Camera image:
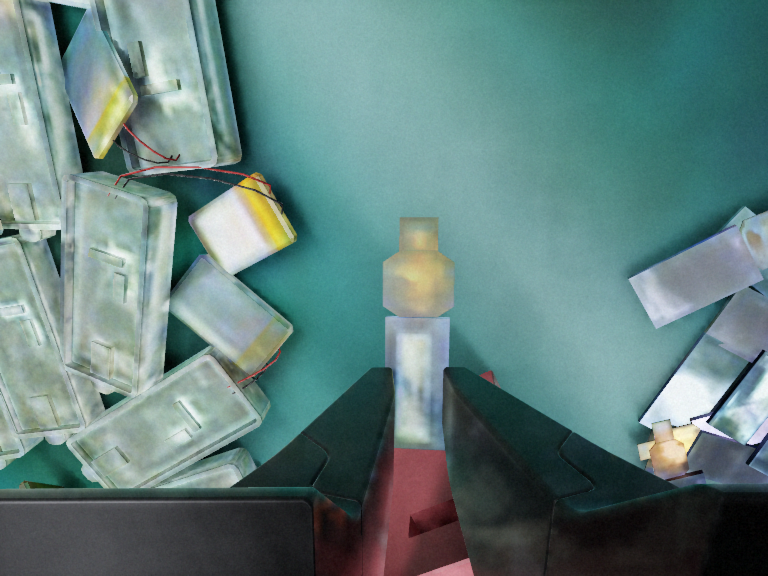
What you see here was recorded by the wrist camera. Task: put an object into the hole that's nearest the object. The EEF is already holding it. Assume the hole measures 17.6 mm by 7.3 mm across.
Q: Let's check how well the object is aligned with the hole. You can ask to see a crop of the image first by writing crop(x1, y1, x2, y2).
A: crop(130, 100, 590, 560)
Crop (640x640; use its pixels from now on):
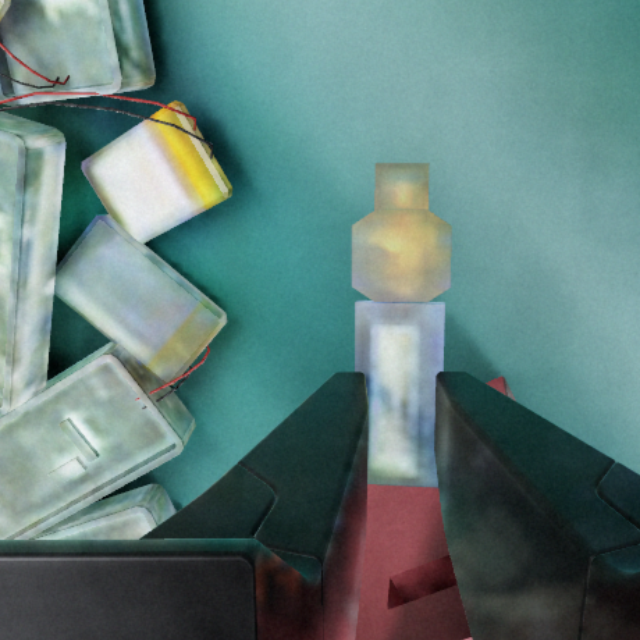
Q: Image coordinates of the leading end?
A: x=397, y=483
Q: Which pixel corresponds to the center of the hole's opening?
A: x=443, y=573
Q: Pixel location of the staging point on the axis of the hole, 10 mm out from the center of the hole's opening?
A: x=412, y=515
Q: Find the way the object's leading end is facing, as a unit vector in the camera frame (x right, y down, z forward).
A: [0.00, 0.99, 0.14]
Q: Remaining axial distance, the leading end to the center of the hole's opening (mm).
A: 15.2 mm
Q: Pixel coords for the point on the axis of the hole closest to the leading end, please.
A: x=396, y=484
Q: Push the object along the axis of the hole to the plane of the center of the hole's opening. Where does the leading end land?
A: x=445, y=572
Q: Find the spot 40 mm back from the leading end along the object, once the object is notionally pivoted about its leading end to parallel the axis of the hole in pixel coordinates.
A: x=260, y=229
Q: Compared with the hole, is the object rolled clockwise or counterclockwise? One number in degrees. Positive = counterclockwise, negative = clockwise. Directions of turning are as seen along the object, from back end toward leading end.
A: +2
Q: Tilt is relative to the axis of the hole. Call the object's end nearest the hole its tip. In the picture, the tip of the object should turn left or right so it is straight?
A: right
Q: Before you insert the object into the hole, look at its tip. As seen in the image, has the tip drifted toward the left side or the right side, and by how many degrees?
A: The left side, 27 degrees
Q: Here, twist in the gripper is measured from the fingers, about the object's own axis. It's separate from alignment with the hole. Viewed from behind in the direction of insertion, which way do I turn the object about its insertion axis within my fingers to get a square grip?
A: Anticlockwise
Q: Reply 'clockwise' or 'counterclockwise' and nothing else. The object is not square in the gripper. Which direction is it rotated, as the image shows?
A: clockwise
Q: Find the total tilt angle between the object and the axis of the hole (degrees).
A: 27 deg
